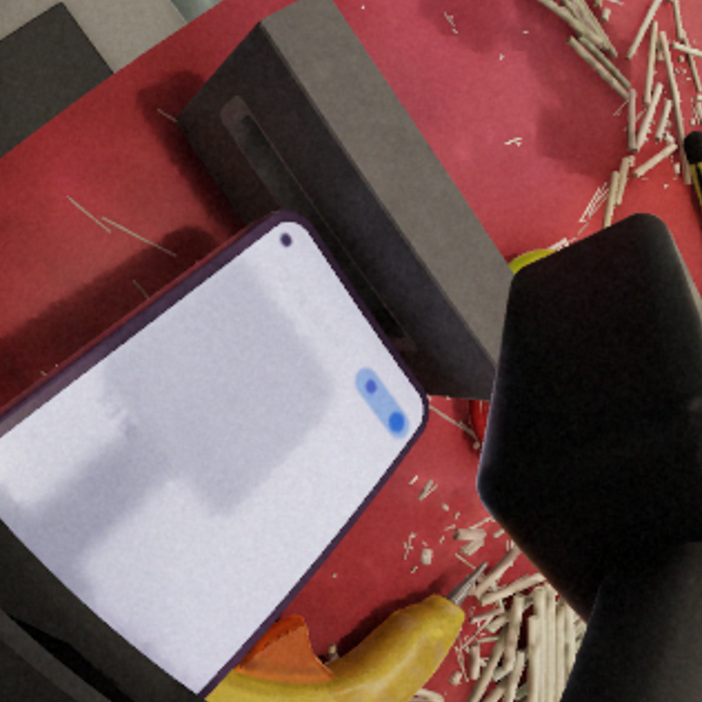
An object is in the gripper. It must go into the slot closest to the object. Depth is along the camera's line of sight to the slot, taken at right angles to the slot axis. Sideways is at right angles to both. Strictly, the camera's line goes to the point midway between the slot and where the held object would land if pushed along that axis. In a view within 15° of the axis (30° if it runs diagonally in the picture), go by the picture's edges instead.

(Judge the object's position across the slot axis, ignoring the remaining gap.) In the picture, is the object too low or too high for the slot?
It's too low in the picture.
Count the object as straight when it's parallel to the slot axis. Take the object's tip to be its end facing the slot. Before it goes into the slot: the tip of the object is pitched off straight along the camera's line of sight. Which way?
Away from the lens
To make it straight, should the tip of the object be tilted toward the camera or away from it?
The tip should be tilted 12° toward the camera.
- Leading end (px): (356,313)
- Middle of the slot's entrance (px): (316,234)
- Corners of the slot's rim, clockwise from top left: (228,129), (248,112), (407,337), (377,337)
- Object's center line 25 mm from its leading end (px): (302,369)
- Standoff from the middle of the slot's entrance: 7.5 mm
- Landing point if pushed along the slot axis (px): (373,297)
